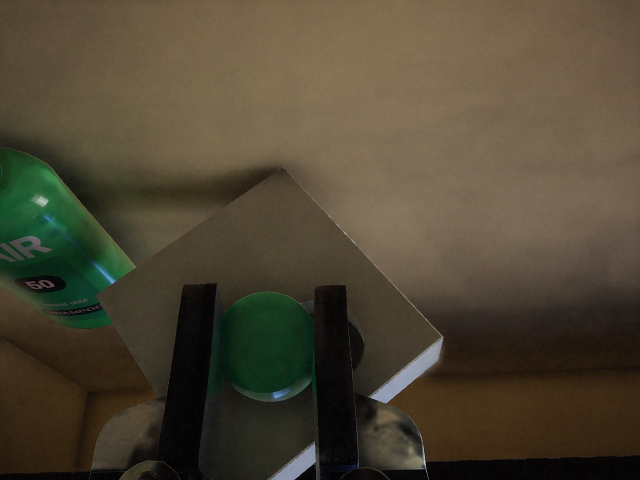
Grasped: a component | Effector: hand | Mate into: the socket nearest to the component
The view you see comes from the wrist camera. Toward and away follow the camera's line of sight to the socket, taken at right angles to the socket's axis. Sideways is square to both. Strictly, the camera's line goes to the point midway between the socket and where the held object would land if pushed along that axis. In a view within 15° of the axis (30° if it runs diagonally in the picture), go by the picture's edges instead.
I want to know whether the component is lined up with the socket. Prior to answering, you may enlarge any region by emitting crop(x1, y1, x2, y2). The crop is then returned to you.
crop(160, 150, 490, 480)
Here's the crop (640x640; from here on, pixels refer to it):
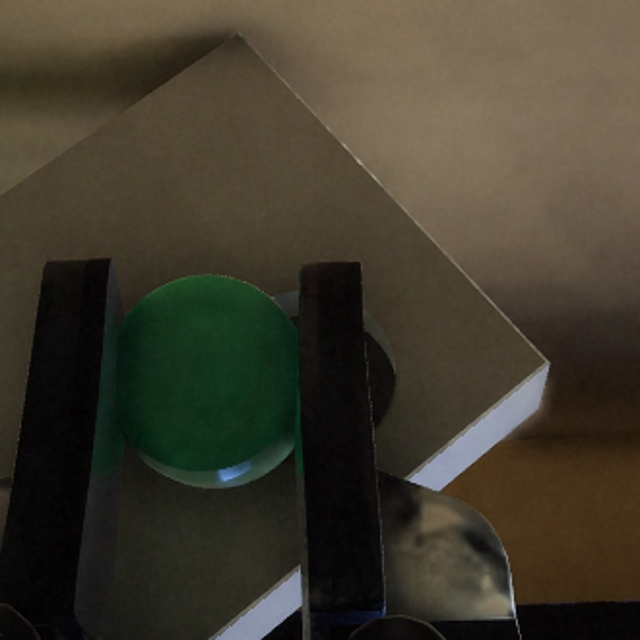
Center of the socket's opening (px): [304, 373]
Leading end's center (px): [216, 391]
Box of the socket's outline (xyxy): [215, 289, 395, 464]
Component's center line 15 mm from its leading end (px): [203, 367]
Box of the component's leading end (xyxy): [120, 299, 312, 488]
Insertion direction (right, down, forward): [0.10, 0.47, 0.88]
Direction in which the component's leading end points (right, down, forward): [0.02, 0.35, 0.94]
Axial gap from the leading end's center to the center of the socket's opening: 12 mm
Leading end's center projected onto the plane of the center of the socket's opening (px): [232, 417]
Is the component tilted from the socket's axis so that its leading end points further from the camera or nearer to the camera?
Further
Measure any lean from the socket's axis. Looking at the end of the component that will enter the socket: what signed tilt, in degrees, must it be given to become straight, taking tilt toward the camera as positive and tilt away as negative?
8.5°
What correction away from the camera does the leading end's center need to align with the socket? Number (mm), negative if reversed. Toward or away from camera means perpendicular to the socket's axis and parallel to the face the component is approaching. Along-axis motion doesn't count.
1
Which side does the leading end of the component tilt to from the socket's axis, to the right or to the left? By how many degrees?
Left, 1.1 deg
